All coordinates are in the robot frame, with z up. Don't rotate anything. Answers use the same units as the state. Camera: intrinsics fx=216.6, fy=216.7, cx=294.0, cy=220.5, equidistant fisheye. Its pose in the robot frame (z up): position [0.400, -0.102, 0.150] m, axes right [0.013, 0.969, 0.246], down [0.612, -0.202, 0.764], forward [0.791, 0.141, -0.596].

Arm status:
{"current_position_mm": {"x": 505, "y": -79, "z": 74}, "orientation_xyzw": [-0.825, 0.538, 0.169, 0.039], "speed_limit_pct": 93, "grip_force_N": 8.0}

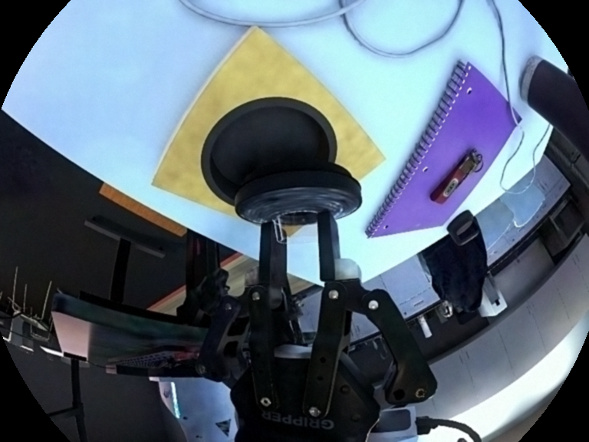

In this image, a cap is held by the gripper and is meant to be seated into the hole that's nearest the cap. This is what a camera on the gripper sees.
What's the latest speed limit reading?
93%

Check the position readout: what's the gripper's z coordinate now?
74
